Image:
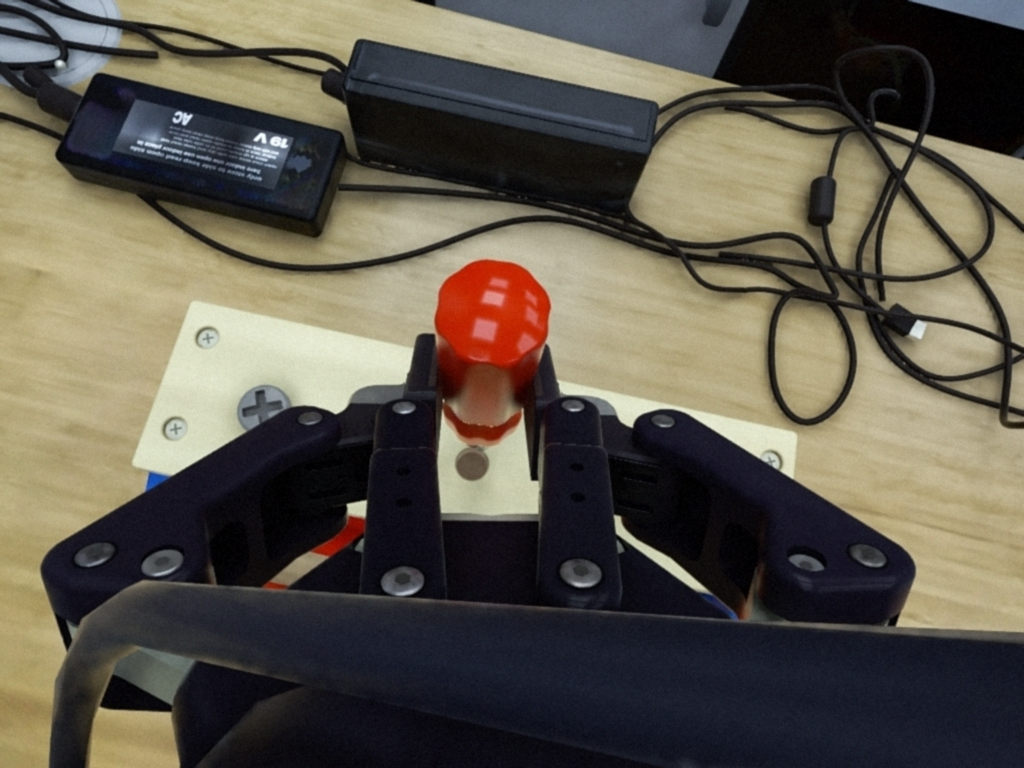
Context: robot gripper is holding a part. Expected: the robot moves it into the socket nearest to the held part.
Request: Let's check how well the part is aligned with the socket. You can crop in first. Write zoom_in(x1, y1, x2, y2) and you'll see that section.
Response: zoom_in(410, 390, 530, 510)
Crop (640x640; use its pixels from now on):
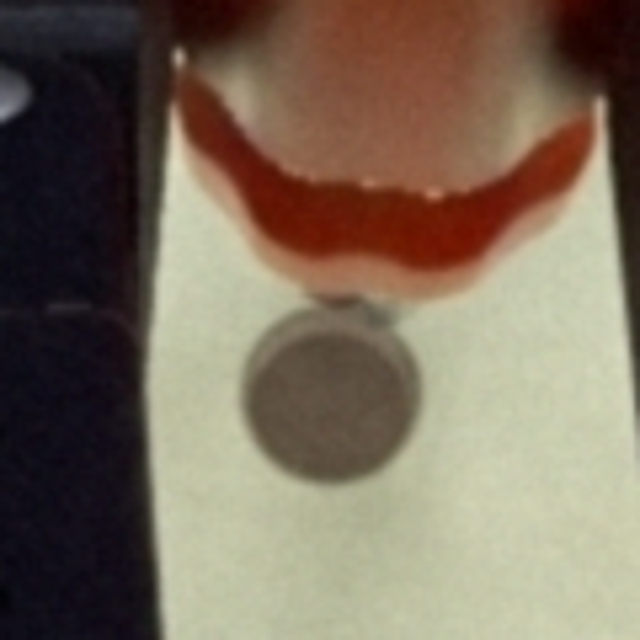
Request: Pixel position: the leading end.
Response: (367, 290)
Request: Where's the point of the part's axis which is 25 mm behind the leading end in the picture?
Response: (376, 208)
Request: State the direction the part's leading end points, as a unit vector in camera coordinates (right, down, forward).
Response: [-0.07, 0.30, 0.95]
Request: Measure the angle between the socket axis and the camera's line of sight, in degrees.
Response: 10°
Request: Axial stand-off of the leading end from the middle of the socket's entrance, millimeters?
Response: Hard to tell from nearly end-on: roughly 0 to 10 mm. A look from the side would settle it.
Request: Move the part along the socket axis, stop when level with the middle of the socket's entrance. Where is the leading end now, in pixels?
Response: (366, 296)
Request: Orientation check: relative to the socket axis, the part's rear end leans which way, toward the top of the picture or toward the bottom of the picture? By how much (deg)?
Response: up, 1°
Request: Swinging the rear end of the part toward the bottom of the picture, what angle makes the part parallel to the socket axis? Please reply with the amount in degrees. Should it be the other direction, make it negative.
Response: 1
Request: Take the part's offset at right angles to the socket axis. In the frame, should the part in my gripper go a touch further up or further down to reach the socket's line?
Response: down
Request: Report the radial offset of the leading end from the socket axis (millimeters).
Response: 7.6 mm
